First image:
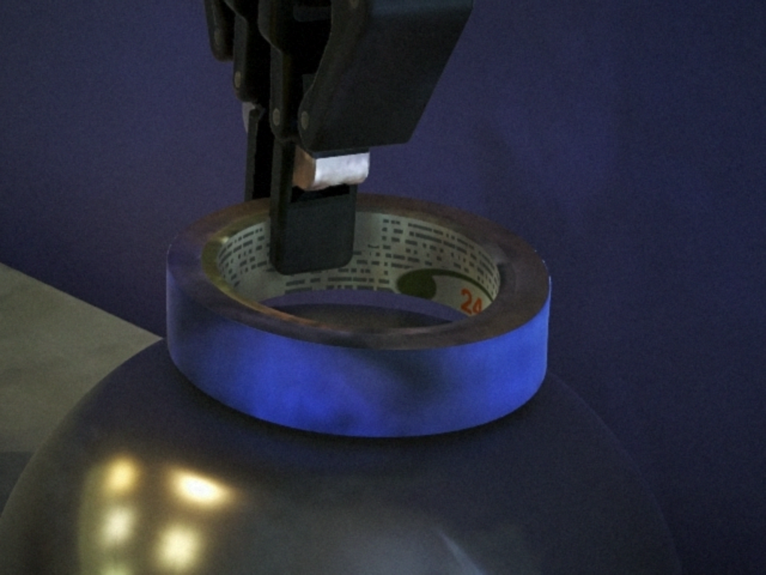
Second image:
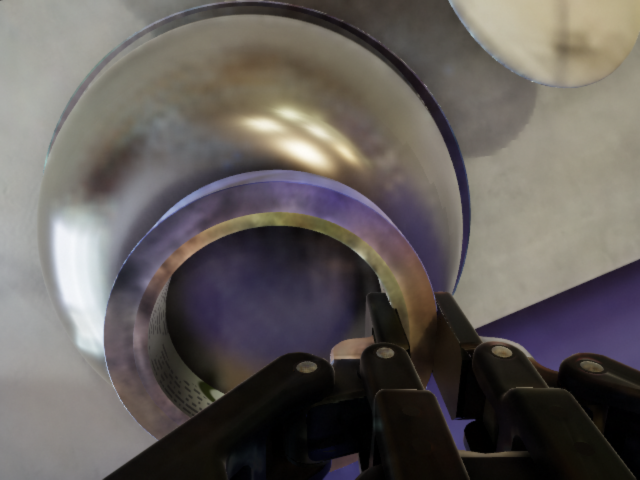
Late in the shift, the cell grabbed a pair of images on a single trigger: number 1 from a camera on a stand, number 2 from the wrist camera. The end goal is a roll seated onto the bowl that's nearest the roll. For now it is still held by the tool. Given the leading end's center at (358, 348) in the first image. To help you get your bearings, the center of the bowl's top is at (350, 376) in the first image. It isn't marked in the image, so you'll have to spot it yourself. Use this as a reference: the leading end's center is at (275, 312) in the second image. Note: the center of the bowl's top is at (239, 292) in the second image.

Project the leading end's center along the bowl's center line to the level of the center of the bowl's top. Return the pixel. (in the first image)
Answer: (358, 353)
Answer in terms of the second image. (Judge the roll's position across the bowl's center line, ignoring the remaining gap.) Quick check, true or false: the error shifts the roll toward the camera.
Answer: False
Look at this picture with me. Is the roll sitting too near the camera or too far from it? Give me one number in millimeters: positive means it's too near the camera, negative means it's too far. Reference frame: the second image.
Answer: -4.1 mm
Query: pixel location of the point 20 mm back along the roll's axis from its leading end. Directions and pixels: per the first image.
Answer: (362, 275)
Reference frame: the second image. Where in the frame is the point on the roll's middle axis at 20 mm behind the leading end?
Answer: (271, 340)
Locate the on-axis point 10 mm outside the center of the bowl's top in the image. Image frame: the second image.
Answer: (235, 303)
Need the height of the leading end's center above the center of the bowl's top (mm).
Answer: 1.5 mm
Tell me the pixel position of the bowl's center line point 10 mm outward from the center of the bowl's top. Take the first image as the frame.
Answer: (352, 340)
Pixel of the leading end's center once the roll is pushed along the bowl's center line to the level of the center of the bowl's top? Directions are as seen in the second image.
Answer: (275, 311)
